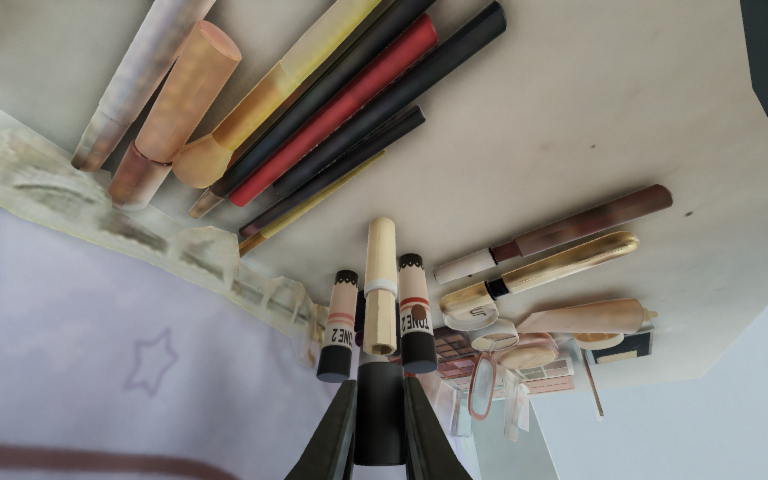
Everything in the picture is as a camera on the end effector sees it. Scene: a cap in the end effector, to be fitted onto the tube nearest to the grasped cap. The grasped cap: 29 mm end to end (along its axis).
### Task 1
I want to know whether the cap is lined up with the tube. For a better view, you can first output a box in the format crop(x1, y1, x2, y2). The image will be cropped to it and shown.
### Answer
crop(310, 310, 480, 480)
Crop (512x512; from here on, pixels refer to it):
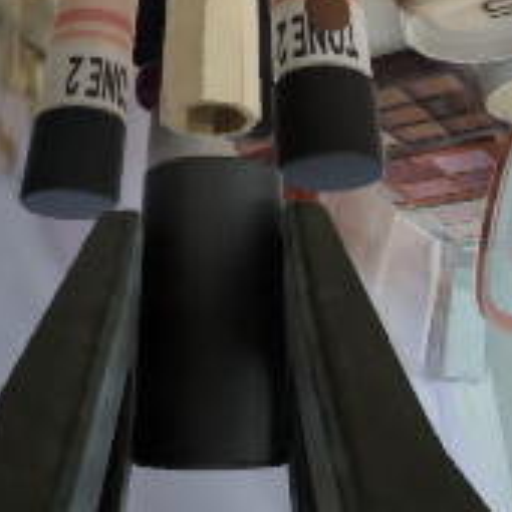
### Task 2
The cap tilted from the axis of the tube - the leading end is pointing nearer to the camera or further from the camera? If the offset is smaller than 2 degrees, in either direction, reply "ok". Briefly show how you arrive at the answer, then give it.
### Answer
If it were straight, the cap would be seen about 72° from end-on
It's seen about 79° from end-on
Its rear end leans 79 - 72 = 7° further from the camera, so its leading end points nearer to the camera
Final answer: Nearer
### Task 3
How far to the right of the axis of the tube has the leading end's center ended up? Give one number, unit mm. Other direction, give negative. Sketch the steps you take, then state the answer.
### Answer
Leading end at (212, 169), tube at (210, 120)
Gap along the axis ≈ 6.4 mm
Pushed straight on, it lands at (213, 120)
Its miss has a component of 3.5 px to the right
Scale that way ≈ 7.11 px/mm
Offset = 3.5 / 7.11 = 0.5 mm
Final answer: +0.5
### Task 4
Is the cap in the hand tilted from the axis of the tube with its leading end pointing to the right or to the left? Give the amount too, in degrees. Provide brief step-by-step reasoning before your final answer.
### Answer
Leading end at (212, 169)
20 mm back along its center line: (212, 358)
If it were straight, that would be at (210, 356)
The difference has a component of 2.0 px to the right
At about 8.61 px/mm, that's 2.0 / 8.61 = 0.2 mm
Its rear end leans asin(0.2 / 20) = 1° that way, so its leading end points to the left
Final answer: 1 degree left
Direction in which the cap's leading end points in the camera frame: [0.00, -0.78, 0.62]
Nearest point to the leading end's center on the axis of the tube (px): (209, 169)
